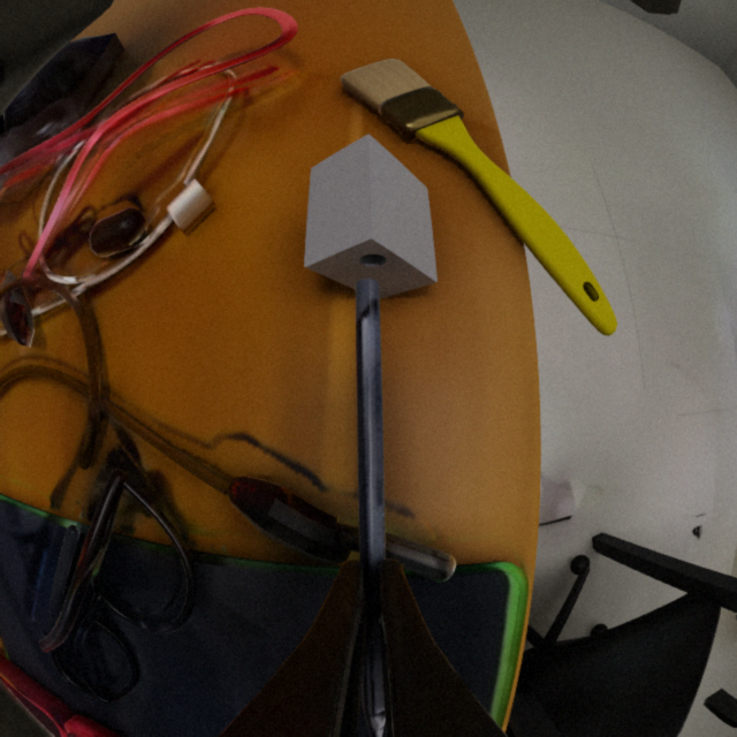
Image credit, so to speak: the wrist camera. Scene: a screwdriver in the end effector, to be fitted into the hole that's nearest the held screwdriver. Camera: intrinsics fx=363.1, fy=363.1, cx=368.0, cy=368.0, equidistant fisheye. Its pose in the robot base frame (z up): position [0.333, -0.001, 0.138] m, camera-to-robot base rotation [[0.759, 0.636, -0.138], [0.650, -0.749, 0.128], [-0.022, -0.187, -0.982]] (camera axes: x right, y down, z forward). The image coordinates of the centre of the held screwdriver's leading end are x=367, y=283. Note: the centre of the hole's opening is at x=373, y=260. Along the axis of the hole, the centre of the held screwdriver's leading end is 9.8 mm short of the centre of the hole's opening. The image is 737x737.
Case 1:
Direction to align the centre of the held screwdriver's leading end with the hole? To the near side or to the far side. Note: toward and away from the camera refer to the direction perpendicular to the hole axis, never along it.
Far side
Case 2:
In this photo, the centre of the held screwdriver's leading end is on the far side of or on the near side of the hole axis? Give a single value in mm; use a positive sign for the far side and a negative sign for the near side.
-3.6
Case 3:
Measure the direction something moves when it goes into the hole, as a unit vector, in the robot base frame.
[-0.66, 0.75, 0.00]
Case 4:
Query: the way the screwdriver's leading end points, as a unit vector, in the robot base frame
[-0.67, 0.75, 0.00]
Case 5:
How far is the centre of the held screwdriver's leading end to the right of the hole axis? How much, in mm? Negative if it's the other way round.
-1.9
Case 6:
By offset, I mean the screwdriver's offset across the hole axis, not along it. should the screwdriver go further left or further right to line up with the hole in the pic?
further right
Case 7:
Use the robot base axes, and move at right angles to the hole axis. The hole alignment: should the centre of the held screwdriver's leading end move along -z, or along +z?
-z
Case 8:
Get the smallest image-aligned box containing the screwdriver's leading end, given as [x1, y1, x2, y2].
[355, 278, 379, 288]
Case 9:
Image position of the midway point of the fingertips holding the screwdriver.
x=372, y=573
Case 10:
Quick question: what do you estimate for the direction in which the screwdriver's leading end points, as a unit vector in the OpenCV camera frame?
[-0.02, -0.98, 0.19]
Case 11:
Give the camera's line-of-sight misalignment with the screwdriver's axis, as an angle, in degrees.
65.6°
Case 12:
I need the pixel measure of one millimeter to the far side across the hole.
1.5
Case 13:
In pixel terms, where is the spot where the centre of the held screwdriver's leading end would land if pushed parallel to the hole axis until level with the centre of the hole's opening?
x=366, y=255
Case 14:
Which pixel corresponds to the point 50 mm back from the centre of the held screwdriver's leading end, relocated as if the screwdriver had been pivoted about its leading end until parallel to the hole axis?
x=370, y=456
